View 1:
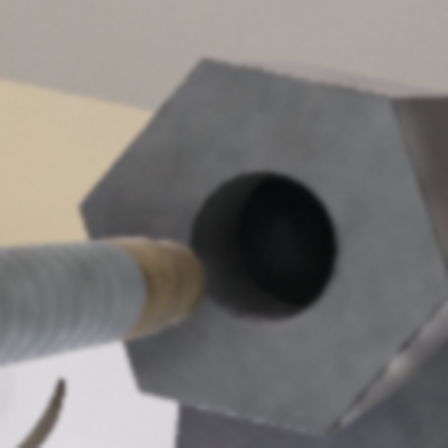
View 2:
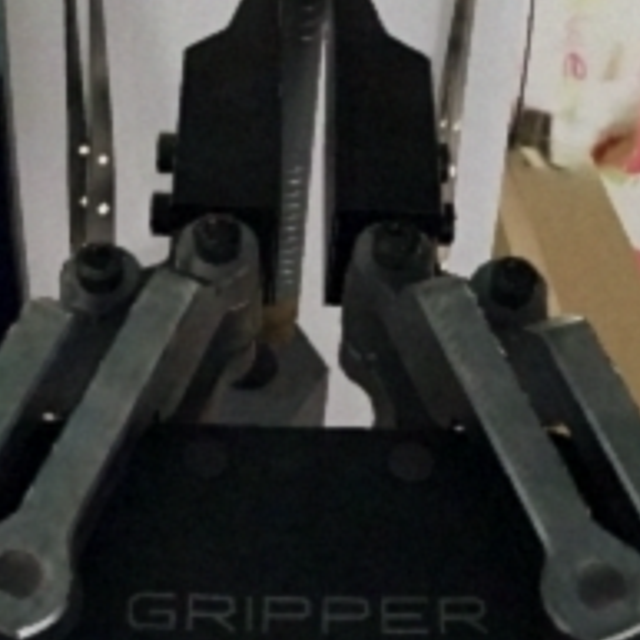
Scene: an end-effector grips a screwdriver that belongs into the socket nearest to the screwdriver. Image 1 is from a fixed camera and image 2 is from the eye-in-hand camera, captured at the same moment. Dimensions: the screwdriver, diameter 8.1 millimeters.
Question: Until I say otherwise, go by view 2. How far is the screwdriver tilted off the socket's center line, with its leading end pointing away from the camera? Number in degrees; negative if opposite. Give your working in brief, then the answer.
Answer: If it were straight, the screwdriver would be seen about 38° from end-on
It's seen about 36° from end-on
Its rear end leans 38 - 36 = 2° toward the camera, so its leading end points away from the camera
Answer: 2

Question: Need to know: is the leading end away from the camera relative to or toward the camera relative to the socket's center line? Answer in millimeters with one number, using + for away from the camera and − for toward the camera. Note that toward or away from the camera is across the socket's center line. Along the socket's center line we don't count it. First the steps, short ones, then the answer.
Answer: View 2: leading end at [277, 336], socket at [246, 364]
View 1: leading end at [170, 282], socket at [262, 247]
Let g be the gap along the axis, d the offset away from view 2's camera, and s the offset to the right in view 2
s ≈ 6.2 mm
In view 2 it looks 6.1 mm out along the axis: 0.6 g + 0.8 d - 0.02 s = 6.1
In view 1 it looks 0.8 mm across the axis (down is positive): 0.89 d - 0.45 s = 0.8
Solving: g = 5.0 mm, d = 4.0 mm
Answer: 4.0

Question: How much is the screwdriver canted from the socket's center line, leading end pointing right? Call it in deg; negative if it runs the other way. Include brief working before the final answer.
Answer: Leading end at [277, 336]
50 mm back along its center line: [288, 172]
If it were straight, that would be at [286, 162]
The difference has a component of 1.9 px right
At about 5.58 px/mm, that's 1.9 / 5.58 = 0.3 mm
Its rear end leans asin(0.3 / 50) = 0° that way
Answer: 0
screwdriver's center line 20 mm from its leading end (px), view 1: [86, 294]
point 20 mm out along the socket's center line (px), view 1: [191, 266]
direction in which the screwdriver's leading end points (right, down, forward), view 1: [0.15, 0.03, 0.99]
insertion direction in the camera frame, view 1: [0.16, -0.02, 0.99]
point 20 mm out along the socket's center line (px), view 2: [248, 303]
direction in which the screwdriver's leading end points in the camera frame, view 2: [-0.09, 0.63, 0.77]
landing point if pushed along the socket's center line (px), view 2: [276, 350]
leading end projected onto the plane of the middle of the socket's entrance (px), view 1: [187, 277]
